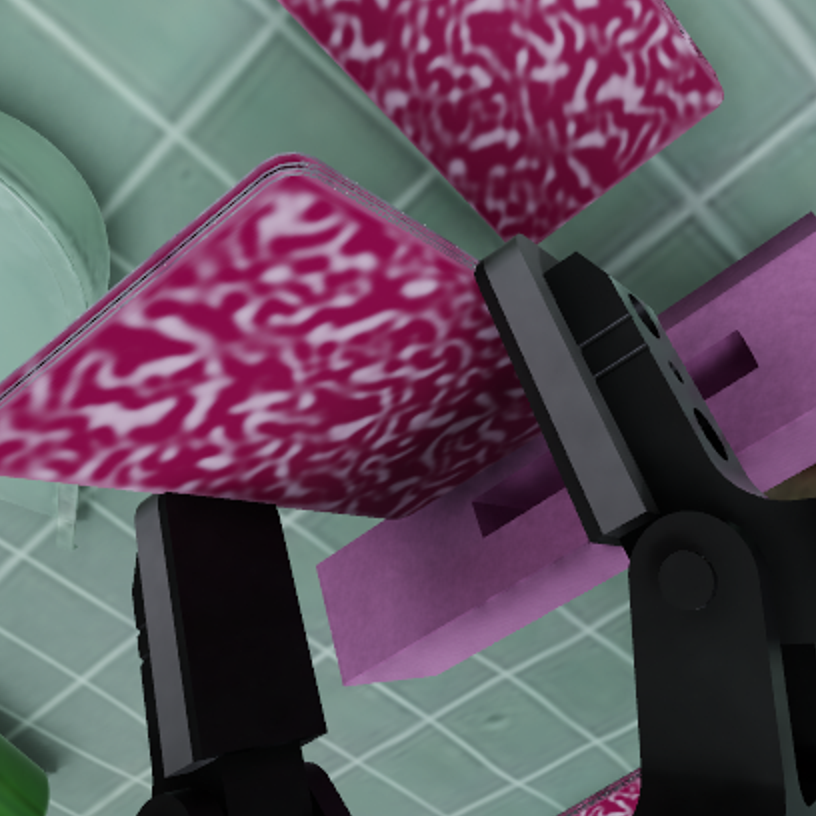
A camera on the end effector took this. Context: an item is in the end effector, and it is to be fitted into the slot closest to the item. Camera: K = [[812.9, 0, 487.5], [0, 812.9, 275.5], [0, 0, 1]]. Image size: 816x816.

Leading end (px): (515, 444)
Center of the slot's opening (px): (603, 439)
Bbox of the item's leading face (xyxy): [404, 366, 639, 515]
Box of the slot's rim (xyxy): [470, 329, 760, 538]
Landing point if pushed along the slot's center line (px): (534, 449)
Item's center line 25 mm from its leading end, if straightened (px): (432, 422)

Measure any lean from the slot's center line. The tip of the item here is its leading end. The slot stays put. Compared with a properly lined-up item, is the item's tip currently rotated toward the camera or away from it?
The tip is rotated 4° away from the camera.

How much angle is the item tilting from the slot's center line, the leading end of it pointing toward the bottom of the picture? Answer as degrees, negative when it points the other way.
1

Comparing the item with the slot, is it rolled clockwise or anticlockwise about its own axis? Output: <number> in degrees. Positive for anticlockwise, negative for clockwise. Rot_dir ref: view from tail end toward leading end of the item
0

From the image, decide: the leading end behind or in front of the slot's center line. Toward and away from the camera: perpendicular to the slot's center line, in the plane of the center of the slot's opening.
Behind

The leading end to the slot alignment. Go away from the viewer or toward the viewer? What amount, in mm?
14 mm toward
